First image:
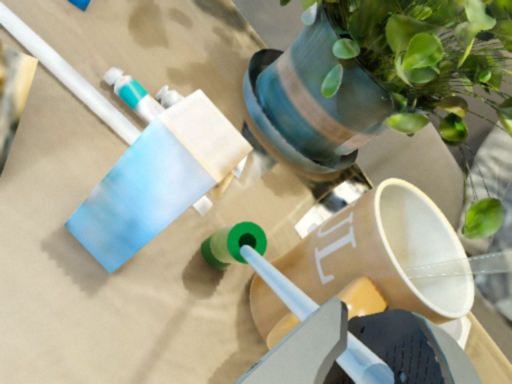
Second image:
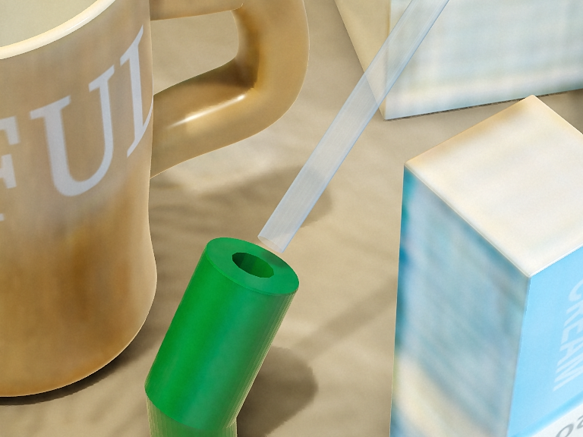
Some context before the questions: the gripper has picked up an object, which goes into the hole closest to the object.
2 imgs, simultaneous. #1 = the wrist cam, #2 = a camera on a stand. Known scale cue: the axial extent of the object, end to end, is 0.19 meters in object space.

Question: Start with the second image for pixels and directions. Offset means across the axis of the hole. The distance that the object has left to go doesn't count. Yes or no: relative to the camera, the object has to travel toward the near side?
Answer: Yes
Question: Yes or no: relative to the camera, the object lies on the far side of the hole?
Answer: Yes
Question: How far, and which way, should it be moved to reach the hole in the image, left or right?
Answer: 2 mm left
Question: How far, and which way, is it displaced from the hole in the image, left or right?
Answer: 2 mm right
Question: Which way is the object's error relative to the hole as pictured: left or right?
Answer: Right
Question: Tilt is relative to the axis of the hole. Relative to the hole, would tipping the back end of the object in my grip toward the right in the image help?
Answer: No
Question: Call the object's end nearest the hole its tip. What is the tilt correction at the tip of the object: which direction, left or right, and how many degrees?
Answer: Right, 8°
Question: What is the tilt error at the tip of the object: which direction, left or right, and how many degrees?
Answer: Left, 8°
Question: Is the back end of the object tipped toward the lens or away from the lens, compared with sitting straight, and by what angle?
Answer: Away from the lens, 10°
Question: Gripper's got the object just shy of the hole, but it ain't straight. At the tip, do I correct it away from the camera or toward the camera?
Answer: Away
